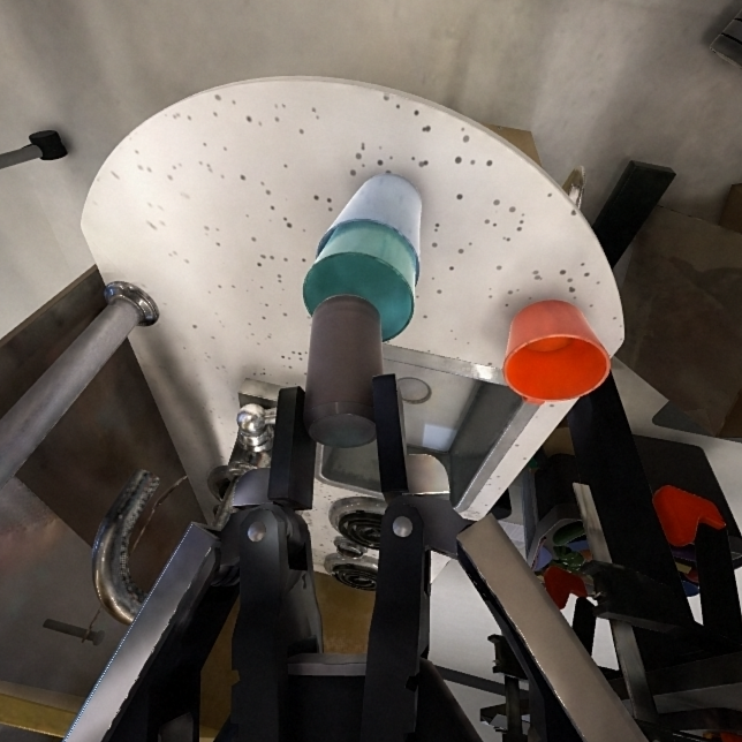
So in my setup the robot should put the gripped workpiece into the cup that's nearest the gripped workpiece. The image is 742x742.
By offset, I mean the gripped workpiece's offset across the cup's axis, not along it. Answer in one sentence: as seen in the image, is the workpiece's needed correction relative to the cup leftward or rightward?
Its needed correction is rightward.

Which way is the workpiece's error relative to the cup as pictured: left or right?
Left

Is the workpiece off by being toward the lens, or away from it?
Away from the lens, 1.4 mm.

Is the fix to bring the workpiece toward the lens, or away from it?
Toward the lens, 1.4 mm.

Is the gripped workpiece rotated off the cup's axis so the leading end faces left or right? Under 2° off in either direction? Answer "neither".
Left

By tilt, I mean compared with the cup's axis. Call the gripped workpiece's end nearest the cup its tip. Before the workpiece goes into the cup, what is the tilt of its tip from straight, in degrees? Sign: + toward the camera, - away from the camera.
+3°

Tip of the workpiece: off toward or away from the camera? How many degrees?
Toward, 3°
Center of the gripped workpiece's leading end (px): (346, 314)
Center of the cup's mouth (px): (357, 302)
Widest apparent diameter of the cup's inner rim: 108 px
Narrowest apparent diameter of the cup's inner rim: 83 px
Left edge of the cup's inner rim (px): (305, 284)
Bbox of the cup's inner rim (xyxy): [305, 255, 410, 341]
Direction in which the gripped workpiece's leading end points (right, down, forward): [0.00, -0.78, 0.63]
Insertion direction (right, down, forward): [0.20, -0.69, 0.69]
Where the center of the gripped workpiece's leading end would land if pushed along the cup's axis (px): (350, 302)
